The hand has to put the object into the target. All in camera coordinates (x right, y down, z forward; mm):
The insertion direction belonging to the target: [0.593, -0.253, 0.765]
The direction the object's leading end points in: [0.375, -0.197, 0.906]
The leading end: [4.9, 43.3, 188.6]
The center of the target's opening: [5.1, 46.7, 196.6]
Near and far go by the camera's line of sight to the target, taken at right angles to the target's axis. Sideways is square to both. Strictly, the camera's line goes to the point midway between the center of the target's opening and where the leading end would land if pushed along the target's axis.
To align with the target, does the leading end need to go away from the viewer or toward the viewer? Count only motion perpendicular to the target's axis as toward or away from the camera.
Away
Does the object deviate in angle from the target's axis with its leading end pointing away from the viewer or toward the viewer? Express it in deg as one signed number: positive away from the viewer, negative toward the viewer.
14
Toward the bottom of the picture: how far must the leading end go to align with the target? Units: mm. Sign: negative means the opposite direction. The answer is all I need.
1
